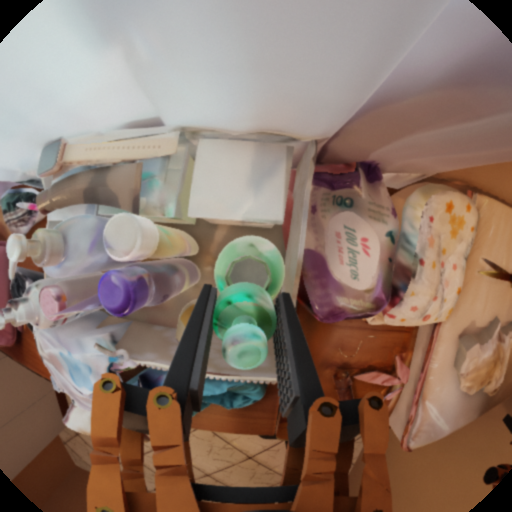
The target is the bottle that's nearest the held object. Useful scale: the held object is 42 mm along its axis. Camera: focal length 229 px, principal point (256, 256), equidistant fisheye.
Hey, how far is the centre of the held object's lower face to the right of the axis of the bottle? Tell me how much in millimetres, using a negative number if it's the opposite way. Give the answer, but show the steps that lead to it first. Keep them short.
Leading end at (244, 309), bottle at (248, 279)
Gap along the axis ≈ 6.8 mm
Pushed straight on, it lands at (245, 306)
Its miss has a component of 3.8 px left
Scale that way ≈ 1.68 px/mm
Offset = 3.8 / 1.68 = 2.3 mm
So: -2.3

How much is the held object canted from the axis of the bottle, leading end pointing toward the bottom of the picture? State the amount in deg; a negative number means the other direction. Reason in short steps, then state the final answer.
Leading end at (244, 309)
30 mm back along its center line: (244, 339)
If it were straight, that would be at (241, 326)
The difference has a component of 13.5 px toward the bottom of the picture
At about 2.03 px/mm, that's 13.5 / 2.03 = 6.7 mm
Its tail end leans asin(6.7 / 30) = 13° that way, so its leading end points toward the top of the picture
So: -13

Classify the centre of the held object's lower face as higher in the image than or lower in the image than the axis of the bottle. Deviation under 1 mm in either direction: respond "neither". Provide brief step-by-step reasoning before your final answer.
Leading end at (244, 309), bottle at (248, 279)
Gap along the axis ≈ 6.8 mm
Pushed straight on, it lands at (245, 306)
Its miss has a component of 27.0 px toward the bottom of the picture
Scale that way ≈ 1.64 px/mm
Offset = 27.0 / 1.64 = 16.5 mm
So: Lower

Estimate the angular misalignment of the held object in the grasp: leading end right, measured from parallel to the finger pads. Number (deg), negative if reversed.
0
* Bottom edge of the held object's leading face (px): (244, 333)
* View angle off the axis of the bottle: 8°
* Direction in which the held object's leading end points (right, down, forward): [-0.05, -0.25, 0.97]
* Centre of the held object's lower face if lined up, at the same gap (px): (248, 280)
